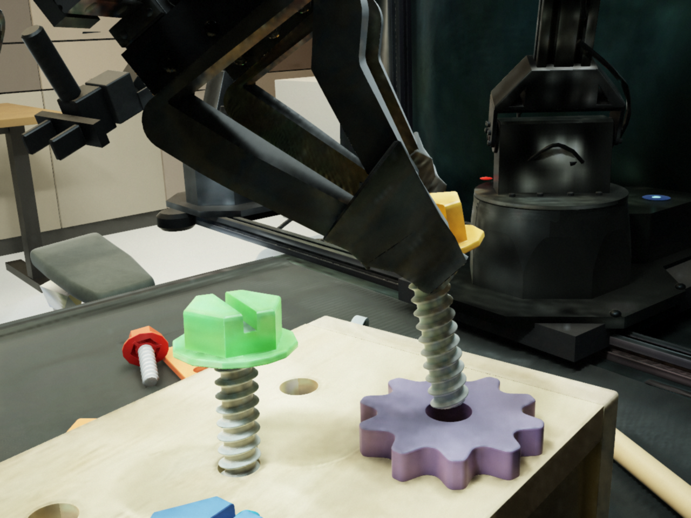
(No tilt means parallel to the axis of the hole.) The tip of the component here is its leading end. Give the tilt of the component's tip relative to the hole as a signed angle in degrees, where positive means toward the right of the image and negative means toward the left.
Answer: +9°
